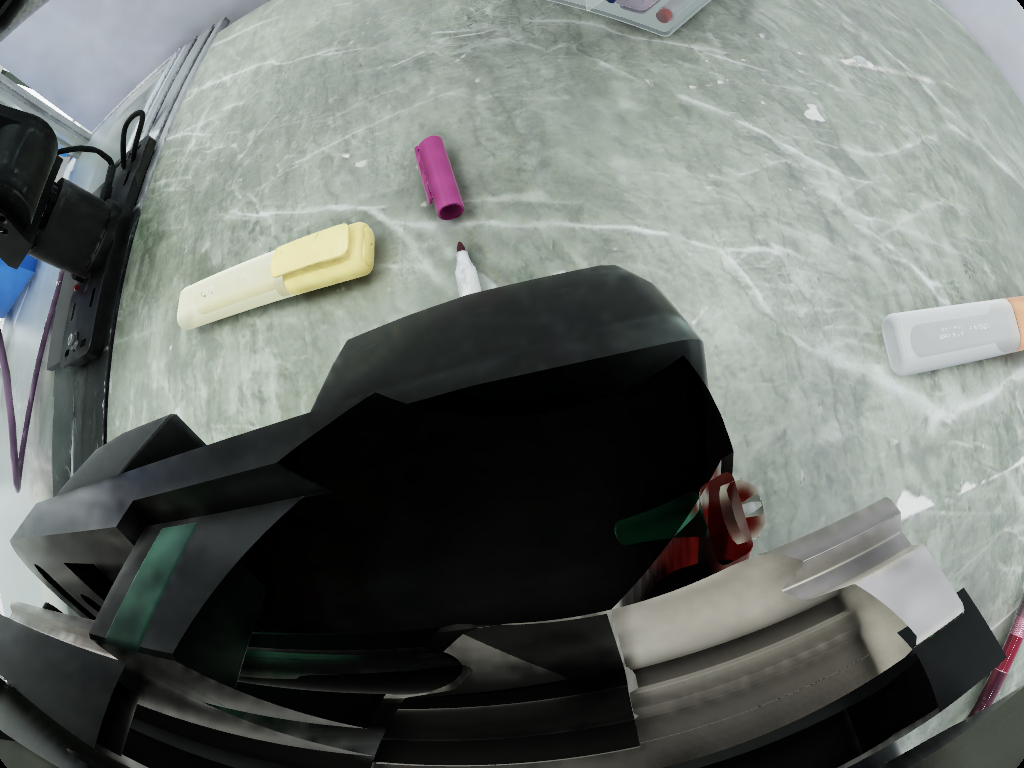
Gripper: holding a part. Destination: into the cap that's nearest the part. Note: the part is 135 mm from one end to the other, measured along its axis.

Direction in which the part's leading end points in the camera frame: [-0.22, -0.93, 0.28]
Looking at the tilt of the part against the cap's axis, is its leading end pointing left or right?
Right
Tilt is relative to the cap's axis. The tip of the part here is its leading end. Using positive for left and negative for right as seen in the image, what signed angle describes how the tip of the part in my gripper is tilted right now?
-4°
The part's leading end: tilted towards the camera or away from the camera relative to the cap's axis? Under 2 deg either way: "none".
Away
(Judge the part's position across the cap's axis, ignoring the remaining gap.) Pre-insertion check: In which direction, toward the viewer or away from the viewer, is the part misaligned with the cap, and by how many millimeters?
Away from the viewer, 3 mm
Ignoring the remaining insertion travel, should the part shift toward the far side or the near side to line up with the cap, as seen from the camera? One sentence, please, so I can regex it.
It should shift toward the near side.
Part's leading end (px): [459, 242]
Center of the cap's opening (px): [451, 211]
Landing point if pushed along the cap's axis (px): [451, 216]
